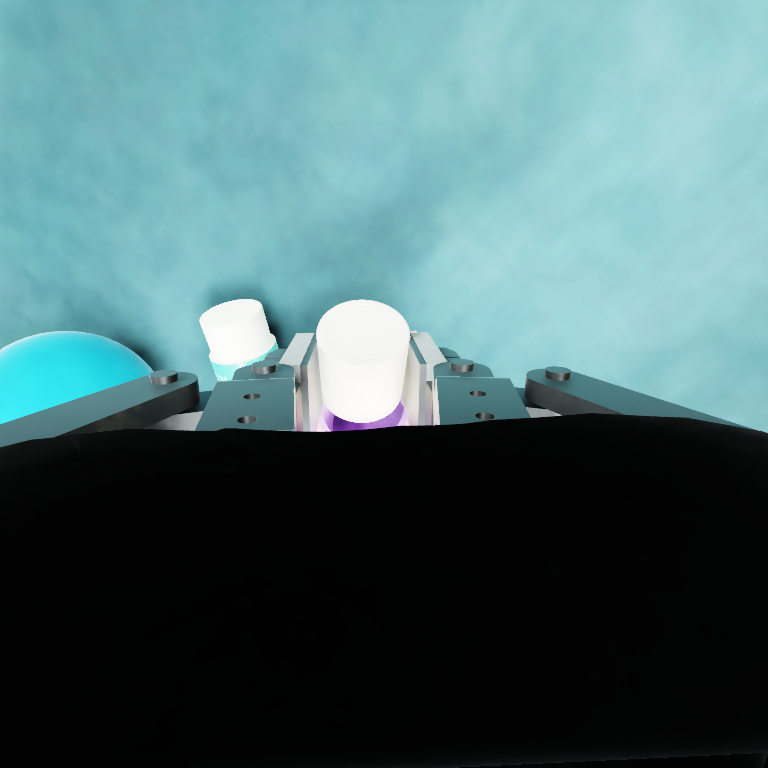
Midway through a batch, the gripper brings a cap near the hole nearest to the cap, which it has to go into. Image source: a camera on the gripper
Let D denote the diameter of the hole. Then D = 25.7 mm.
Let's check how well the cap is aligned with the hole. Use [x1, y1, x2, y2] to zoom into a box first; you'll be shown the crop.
[290, 290, 470, 470]
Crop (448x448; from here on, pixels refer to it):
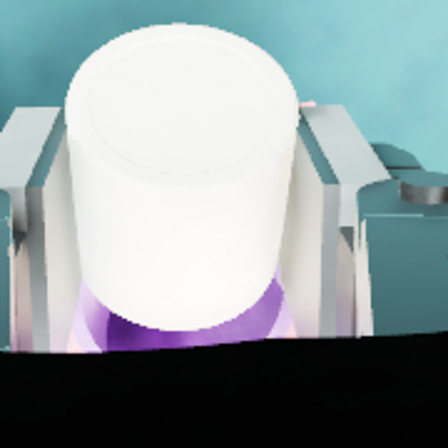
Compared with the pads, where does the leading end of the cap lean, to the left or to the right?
left
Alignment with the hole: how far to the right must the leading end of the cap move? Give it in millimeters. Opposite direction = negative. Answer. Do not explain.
-1.3
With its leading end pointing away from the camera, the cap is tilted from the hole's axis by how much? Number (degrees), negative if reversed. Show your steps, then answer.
Leading end at [177, 245]
20 mm back along its center line: [181, 139]
If it were straight, that would be at [150, 170]
The difference has a component of 21.9 px further from the camera
At about 7.86 px/mm, that's 21.9 / 7.86 = 2.8 mm
Its tail end leans asin(2.8 / 20) = 8° that way, so its leading end points nearer to the camera
So: -8
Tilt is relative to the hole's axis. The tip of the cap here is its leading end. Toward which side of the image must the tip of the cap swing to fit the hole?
Right
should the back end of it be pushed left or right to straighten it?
left
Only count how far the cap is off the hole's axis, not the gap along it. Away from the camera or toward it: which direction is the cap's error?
Away from the camera.
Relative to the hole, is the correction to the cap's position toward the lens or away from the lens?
Toward the lens
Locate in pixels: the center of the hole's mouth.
[181, 286]
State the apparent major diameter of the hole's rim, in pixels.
205 px
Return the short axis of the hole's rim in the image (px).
186 px
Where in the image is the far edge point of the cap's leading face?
[146, 171]
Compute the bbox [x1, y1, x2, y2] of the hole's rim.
[81, 196, 283, 384]
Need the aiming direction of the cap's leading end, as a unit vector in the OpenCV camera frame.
[-0.06, 0.60, 0.80]
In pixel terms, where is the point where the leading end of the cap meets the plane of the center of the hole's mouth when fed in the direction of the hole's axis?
[182, 259]
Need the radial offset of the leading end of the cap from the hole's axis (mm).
3.8 mm
